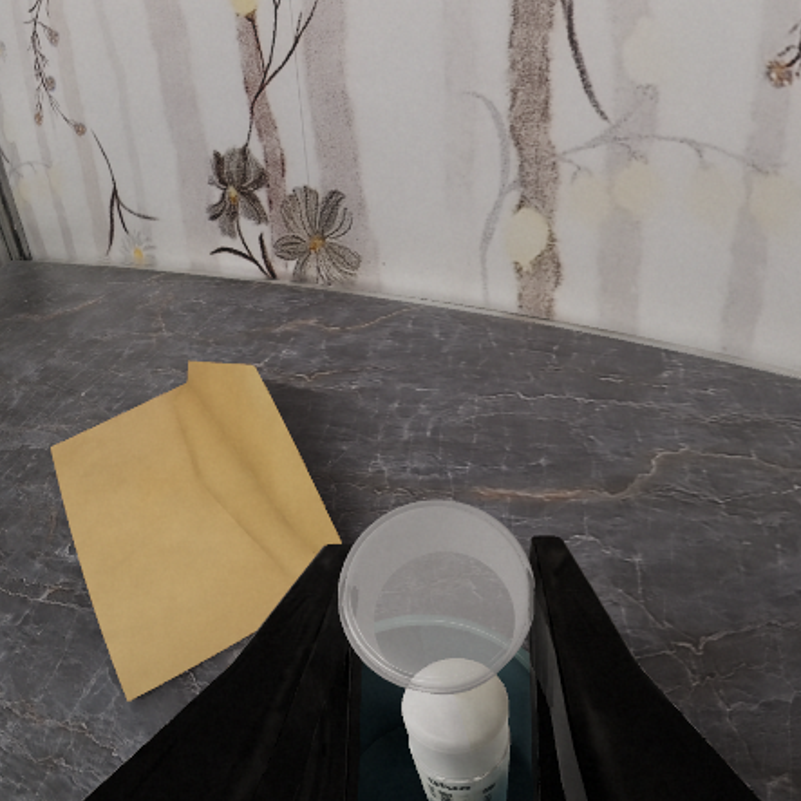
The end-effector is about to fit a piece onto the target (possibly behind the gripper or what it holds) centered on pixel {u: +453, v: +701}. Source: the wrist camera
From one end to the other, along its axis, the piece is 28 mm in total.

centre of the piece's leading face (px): (444,620)
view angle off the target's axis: 25°
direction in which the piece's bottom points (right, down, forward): [0.03, 0.43, 0.90]
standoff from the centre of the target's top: 31.9 mm
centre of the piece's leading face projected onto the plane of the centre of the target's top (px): (454,699)
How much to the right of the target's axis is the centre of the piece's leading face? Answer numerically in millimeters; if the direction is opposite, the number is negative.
0.3
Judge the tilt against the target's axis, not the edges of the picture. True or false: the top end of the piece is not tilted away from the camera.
True
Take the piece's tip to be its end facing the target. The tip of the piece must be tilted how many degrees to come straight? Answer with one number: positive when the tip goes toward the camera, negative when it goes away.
+26°
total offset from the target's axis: 0.5 mm
